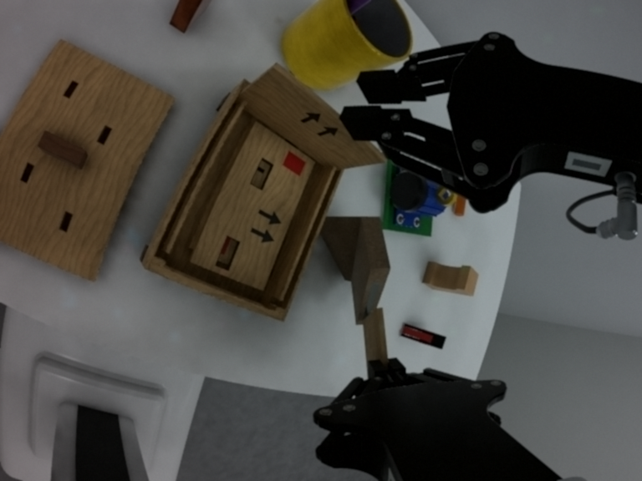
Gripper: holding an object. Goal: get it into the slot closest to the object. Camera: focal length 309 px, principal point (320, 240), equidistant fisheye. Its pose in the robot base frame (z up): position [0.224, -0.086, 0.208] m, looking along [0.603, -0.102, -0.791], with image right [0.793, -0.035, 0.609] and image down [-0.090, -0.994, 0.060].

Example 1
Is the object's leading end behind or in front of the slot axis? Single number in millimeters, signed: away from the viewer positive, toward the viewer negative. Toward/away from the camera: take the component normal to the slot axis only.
-0.3

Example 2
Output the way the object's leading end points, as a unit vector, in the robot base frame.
[0.27, 0.88, -0.40]

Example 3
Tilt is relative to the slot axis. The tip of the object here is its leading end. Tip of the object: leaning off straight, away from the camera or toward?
Toward

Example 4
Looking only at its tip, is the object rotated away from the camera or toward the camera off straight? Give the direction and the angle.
Toward the camera, 15.5°

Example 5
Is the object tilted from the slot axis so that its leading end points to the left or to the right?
right

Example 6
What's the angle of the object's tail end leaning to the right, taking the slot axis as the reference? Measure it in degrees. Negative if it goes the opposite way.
-1.9

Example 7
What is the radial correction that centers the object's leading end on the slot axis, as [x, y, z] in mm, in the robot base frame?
[0.4, -0.2, 0.1]

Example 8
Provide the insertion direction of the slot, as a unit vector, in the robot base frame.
[0.41, 0.72, -0.57]

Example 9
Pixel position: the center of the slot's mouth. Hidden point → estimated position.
(370, 303)

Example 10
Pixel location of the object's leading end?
(371, 314)

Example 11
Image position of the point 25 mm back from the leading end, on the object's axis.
(374, 349)

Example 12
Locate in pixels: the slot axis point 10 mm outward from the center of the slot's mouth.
(372, 316)

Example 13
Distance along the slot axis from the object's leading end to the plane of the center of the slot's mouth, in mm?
8.9 mm

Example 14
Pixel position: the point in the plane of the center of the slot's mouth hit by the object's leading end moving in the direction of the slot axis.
(369, 303)

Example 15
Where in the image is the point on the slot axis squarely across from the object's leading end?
(371, 314)

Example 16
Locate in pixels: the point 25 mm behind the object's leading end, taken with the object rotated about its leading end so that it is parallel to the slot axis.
(375, 347)
